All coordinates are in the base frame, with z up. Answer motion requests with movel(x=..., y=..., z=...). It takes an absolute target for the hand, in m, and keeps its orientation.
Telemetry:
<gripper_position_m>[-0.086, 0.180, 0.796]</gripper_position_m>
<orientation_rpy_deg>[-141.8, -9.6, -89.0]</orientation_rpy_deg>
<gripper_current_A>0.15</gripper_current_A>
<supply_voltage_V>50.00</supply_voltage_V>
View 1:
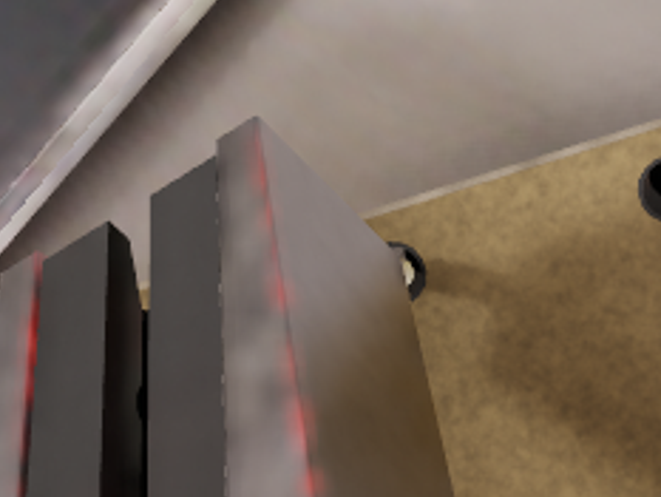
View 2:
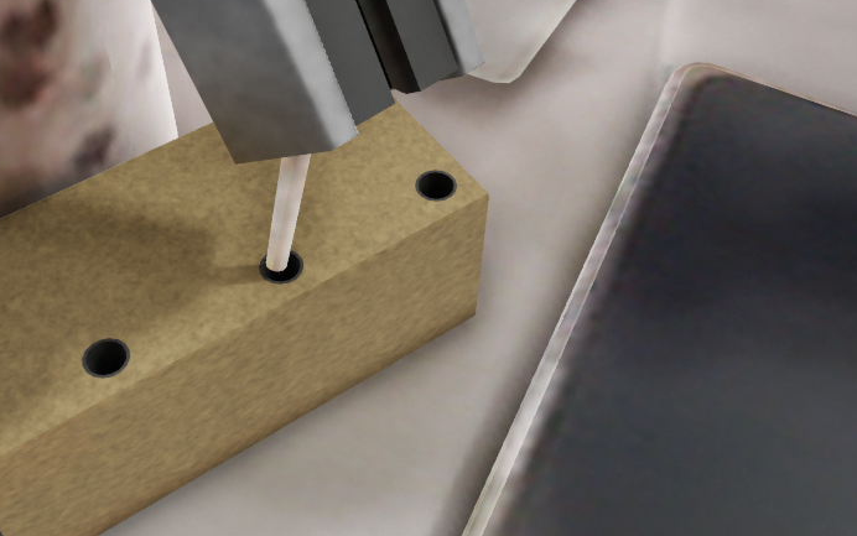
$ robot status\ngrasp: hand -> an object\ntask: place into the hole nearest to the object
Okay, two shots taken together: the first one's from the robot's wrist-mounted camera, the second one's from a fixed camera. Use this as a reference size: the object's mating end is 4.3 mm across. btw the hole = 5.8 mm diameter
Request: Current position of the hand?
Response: [-0.086, 0.180, 0.796]
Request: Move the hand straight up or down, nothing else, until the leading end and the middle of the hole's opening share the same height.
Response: movel(x=-0.086, y=0.180, z=0.795)
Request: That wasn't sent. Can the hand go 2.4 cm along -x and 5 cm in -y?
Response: movel(x=-0.110, y=0.130, z=0.796)
